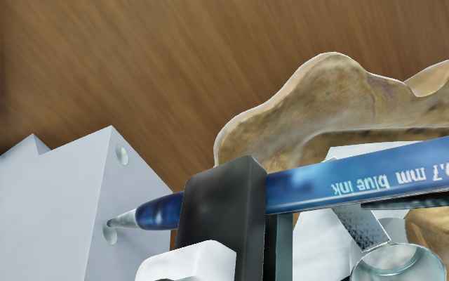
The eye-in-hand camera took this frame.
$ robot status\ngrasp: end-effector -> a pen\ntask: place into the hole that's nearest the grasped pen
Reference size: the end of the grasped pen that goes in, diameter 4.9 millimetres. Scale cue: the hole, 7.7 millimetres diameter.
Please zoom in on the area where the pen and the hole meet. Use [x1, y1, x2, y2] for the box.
[70, 141, 210, 281]
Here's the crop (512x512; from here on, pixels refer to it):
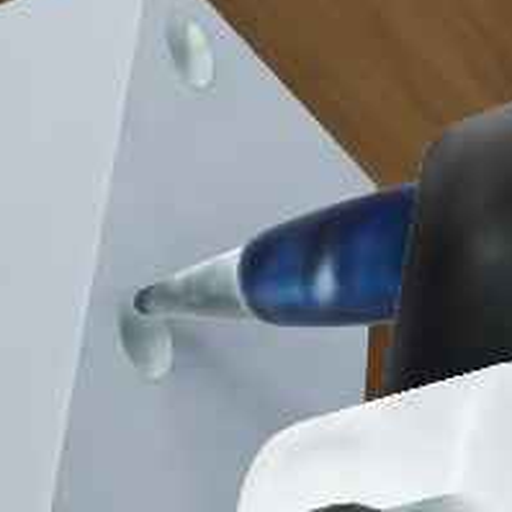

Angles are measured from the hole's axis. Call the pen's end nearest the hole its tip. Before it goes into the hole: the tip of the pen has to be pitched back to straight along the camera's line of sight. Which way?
Toward the lens

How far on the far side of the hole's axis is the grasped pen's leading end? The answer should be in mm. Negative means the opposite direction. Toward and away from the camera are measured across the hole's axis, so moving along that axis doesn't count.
0

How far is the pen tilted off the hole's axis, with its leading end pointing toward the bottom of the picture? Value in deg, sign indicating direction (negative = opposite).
-6

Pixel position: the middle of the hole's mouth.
[146, 334]

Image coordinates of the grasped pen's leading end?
[137, 303]

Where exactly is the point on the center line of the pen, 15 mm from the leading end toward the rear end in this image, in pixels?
[253, 283]

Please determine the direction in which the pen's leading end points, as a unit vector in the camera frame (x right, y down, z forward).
[-0.78, 0.21, 0.60]

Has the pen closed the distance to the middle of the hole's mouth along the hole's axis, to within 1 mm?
Yes

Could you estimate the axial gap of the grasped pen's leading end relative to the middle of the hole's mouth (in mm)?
0

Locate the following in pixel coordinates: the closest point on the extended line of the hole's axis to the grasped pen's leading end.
[150, 333]

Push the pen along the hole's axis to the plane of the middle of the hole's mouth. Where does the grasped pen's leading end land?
[134, 304]

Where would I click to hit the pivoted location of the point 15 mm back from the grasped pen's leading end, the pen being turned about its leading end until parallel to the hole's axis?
[282, 252]
